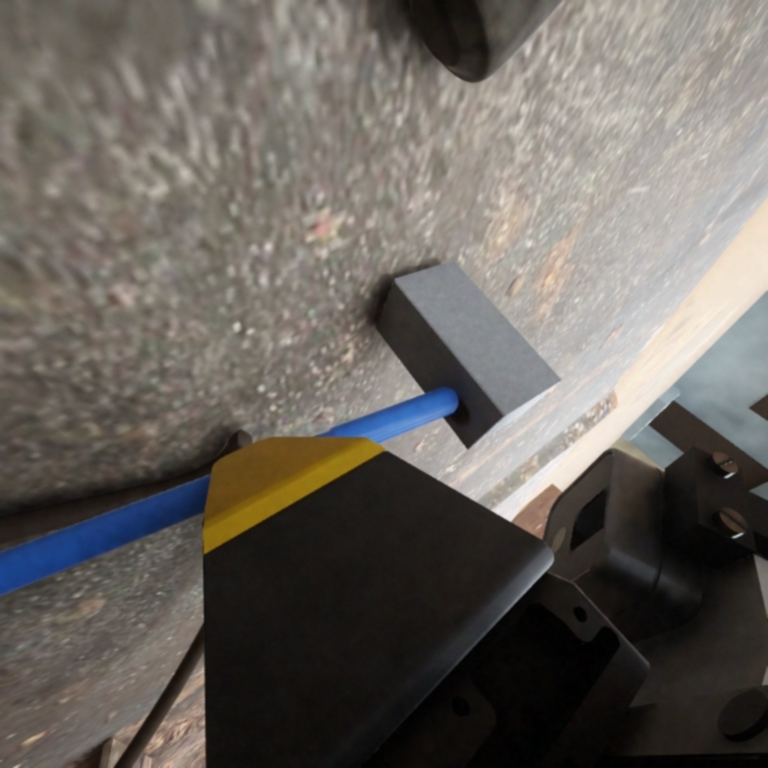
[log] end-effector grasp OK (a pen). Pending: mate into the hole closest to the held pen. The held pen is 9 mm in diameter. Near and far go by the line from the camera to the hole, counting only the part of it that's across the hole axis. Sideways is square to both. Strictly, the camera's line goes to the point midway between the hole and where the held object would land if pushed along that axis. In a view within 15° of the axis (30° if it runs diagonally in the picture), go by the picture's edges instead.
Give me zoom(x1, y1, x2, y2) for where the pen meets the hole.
zoom(370, 350, 490, 470)
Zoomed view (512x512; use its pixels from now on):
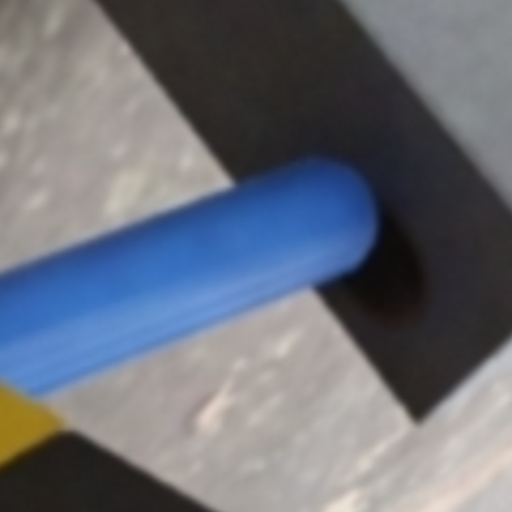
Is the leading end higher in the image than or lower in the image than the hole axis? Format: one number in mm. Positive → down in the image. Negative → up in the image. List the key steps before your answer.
Leading end at [347, 206], hole at [373, 259]
Gap along the axis ≈ 1.3 mm
Pushed straight in, it lands at [359, 200]
Its miss has a component of 58.6 px up in the image
Scale that way ≈ 13.05 px/mm
Offset = 58.6 / 13.05 = 4.5 mm
Answer: -4.5
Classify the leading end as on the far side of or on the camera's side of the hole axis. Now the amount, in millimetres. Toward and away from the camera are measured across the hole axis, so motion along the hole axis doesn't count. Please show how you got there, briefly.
Leading end at [347, 206], hole at [373, 259]
Gap along the axis ≈ 1.3 mm
Pushed straight in, it lands at [359, 200]
Its miss has a component of 16.6 px towards the camera
Scale that way ≈ 7.9 px/mm
Offset = 16.6 / 7.9 = 2.1 mm
Answer: Camera's side, 2.1 mm
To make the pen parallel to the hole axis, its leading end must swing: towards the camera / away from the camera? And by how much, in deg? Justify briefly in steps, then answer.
Leading end at [347, 206]
20 mm back along its center line: [131, 290]
If it were straight, that would be at [148, 314]
The difference has a component of 4.3 px away from the camera
At about 6.98 px/mm, that's 4.3 / 6.98 = 0.6 mm
Its back end leans asin(0.6 / 20) = 2° that way, so its leading end points towards the camera
Answer: Away, 2 degrees
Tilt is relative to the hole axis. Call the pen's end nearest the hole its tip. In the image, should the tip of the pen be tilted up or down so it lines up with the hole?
up
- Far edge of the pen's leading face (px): [320, 223]
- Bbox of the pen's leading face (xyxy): [312, 152, 384, 260]
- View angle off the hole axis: 53 degrees
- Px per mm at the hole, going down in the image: 13.0
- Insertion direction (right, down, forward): [0.79, -0.37, 0.50]
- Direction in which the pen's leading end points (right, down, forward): [0.85, -0.28, 0.45]
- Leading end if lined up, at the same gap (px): [362, 265]
